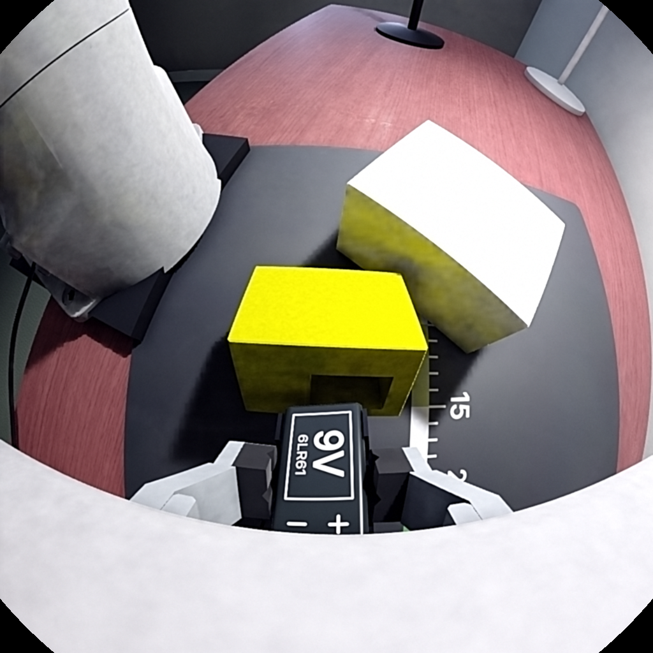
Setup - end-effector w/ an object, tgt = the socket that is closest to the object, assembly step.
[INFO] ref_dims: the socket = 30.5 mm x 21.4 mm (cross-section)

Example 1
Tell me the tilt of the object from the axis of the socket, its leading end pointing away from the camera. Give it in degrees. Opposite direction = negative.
0

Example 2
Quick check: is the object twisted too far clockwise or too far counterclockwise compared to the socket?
counterclockwise

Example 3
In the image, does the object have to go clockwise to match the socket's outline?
Yes.

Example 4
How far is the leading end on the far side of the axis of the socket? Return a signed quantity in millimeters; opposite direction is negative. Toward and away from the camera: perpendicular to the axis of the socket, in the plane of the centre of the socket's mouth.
-2

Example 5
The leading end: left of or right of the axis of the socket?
Left

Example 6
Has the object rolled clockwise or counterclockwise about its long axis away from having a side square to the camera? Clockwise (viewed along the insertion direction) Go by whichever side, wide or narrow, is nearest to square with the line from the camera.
Counterclockwise

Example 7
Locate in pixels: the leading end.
(326, 415)

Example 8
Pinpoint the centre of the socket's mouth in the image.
(349, 393)

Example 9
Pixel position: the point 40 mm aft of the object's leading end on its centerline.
(323, 527)

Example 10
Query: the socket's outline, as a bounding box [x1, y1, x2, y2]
[309, 374, 393, 409]

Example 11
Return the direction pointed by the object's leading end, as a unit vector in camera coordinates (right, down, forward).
[0.02, -0.65, 0.76]

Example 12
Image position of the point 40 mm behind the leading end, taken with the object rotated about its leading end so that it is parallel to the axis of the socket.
(325, 527)

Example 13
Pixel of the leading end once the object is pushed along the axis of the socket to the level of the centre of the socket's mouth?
(326, 391)
